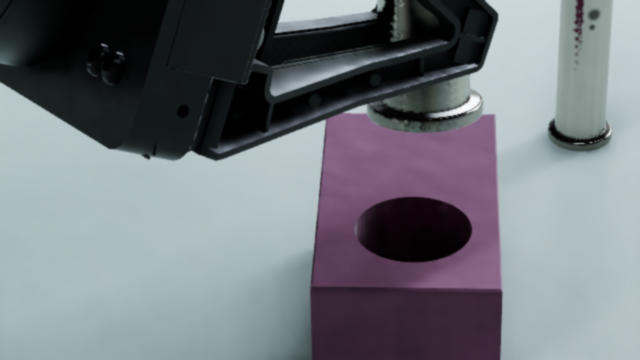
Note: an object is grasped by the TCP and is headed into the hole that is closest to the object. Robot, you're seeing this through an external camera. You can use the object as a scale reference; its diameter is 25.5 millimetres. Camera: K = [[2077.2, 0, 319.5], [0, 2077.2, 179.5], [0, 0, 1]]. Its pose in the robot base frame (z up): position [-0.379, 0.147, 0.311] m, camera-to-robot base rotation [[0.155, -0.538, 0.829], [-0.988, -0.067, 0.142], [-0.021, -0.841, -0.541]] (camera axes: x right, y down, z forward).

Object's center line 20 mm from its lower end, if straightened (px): (425, 33)
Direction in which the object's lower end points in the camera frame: [0.03, 0.93, 0.37]
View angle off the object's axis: 70.0 degrees

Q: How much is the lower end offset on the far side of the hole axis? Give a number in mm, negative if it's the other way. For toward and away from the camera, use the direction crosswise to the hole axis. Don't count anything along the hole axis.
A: -2.5

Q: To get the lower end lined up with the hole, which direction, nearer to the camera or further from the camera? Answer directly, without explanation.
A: Further

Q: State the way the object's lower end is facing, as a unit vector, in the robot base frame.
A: [-0.19, -0.04, -0.98]

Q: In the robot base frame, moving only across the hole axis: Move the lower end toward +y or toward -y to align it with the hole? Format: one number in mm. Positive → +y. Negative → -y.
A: 2.7

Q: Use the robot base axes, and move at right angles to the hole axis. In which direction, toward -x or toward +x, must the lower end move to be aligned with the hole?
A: +x

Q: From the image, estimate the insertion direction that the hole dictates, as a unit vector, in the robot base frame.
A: [0.00, 0.00, -1.00]
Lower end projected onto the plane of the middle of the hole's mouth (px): (424, 235)

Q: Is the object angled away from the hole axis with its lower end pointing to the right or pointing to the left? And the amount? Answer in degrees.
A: Right, 1.2 degrees

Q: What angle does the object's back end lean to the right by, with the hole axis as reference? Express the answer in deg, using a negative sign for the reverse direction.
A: -1.2
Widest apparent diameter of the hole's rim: 117 px
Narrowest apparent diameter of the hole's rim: 65 px
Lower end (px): (424, 113)

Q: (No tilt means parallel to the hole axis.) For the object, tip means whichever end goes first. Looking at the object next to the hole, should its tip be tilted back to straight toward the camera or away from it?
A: Its tip should be tilted back away from the camera.
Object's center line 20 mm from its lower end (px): (423, 26)
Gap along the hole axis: 32.2 mm
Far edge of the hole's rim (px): (413, 196)
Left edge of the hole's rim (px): (355, 228)
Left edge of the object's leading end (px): (366, 114)
